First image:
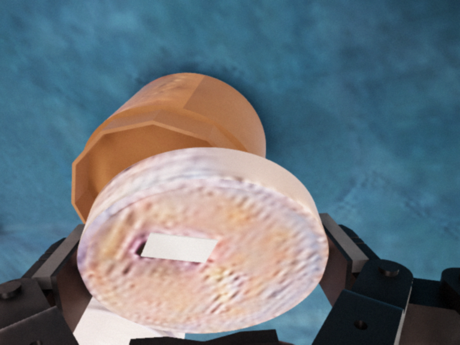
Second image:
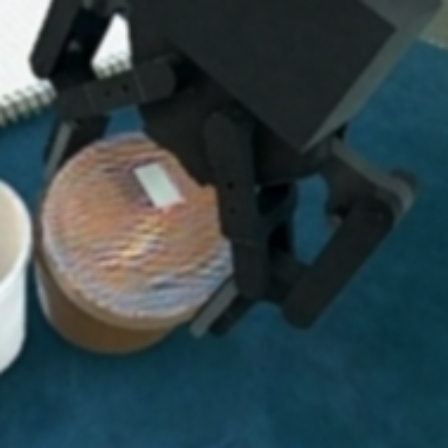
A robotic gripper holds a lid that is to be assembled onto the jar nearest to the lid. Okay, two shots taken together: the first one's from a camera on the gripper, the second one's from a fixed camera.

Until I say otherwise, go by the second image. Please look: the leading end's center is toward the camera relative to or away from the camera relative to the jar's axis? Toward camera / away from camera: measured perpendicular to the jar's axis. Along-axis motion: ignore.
toward
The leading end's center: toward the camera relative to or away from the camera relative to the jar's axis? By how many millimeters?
toward, 16 mm
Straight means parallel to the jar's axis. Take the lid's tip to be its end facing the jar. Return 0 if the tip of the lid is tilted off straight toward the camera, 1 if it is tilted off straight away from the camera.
1
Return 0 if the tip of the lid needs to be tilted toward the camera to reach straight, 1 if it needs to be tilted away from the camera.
0
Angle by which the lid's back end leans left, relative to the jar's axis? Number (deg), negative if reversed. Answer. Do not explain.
-3
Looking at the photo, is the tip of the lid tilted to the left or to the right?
To the left.
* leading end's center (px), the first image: (206, 240)
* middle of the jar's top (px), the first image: (163, 210)
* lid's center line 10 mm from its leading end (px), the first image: (206, 262)
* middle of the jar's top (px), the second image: (119, 214)
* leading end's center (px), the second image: (143, 231)
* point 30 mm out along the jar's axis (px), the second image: (121, 170)
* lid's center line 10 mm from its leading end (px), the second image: (145, 222)
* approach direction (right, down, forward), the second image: [-0.11, 0.66, 0.74]
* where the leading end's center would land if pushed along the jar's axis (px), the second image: (142, 245)
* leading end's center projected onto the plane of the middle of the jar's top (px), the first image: (210, 222)
